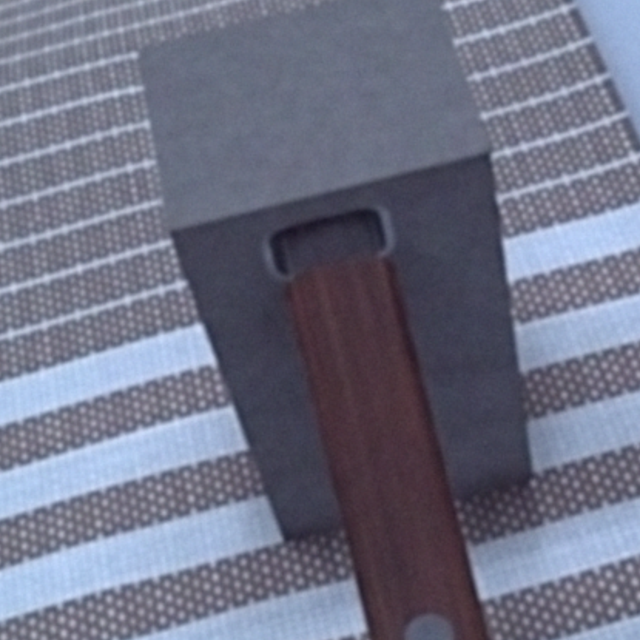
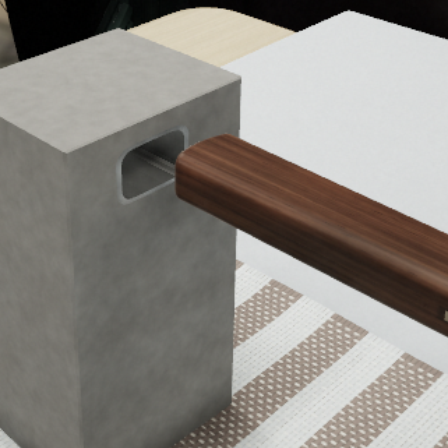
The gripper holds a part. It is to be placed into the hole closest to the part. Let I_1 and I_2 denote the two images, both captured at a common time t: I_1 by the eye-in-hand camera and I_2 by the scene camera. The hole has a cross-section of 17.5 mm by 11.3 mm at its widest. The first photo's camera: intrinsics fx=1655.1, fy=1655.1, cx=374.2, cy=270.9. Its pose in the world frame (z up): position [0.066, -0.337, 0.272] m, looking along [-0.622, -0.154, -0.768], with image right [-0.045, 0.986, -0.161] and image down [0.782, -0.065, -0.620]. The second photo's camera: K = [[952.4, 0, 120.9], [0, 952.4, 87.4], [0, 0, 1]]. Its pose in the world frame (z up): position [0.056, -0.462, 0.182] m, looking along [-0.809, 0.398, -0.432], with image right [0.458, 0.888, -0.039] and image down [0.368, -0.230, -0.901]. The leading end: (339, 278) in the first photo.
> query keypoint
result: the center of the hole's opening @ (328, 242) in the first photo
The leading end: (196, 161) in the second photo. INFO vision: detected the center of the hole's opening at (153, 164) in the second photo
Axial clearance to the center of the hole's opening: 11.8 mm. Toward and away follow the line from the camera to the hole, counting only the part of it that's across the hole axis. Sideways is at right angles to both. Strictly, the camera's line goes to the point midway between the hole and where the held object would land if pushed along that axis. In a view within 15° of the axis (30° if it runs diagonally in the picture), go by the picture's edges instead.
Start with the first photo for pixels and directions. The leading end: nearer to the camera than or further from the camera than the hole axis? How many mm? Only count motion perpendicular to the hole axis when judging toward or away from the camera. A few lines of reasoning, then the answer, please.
The first photo: leading end at (339, 278), hole at (328, 242)
The second photo: leading end at (196, 161), hole at (153, 164)
Let g be the gap along the axis, d the offset away from the first photo's camera, and s the offset to the right in the first photo
s ≈ 0.4 mm
In the first photo it looks 5.5 mm out along the axis: 0.75 g + 0.66 d = 5.5
In the second photo it looks -4.2 mm across the axis (down is positive): 0.77 d - 0.63 s = -4.2
Solving: g = 11.8 mm, d = -5.1 mm
Answer: nearer, 5.1 mm

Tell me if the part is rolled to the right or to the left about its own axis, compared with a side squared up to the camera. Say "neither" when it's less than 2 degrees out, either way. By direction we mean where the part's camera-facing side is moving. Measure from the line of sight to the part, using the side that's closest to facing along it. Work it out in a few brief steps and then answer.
Across its leading end, its midline runs from (289, 290) to (389, 267)
Square to the camera, that would run from (289, 291) to (389, 266)
So it's rolled about 1° to the right
Answer: neither

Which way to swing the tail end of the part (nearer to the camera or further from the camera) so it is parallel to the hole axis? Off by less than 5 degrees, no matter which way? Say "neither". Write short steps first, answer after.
If it were straight, the part would be seen about 50° from end-on
It's seen about 50° from end-on
Its tail end leans 50 - 50 = 0°
Answer: neither

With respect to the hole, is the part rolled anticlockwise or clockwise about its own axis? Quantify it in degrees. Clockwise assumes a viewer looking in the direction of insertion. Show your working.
Across its leading end, its midline runs from (289, 290) to (389, 267)
Matched to the hole, that would run from (289, 291) to (389, 266)
So it's rolled about 1° clockwise
Answer: clockwise, 1 degree

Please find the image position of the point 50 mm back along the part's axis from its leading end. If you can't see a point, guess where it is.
(413, 576)

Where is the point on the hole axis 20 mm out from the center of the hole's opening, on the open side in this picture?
(353, 344)

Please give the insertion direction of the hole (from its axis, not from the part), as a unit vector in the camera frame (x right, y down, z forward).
[-0.20, -0.74, 0.64]

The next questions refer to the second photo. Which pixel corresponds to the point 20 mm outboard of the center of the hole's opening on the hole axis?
(225, 201)

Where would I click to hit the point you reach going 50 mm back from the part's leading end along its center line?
(424, 273)

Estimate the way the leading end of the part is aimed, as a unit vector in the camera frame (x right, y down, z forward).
[-0.66, -0.30, 0.69]

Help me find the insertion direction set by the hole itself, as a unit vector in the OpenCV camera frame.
[-0.66, -0.30, 0.69]

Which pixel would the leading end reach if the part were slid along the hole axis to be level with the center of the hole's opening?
(155, 141)

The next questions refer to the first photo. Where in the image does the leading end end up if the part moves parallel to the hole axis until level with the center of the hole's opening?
(325, 219)

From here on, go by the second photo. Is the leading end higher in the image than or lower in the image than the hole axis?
higher

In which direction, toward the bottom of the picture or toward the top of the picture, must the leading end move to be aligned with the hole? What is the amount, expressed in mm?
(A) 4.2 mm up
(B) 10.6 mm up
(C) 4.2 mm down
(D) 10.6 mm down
C
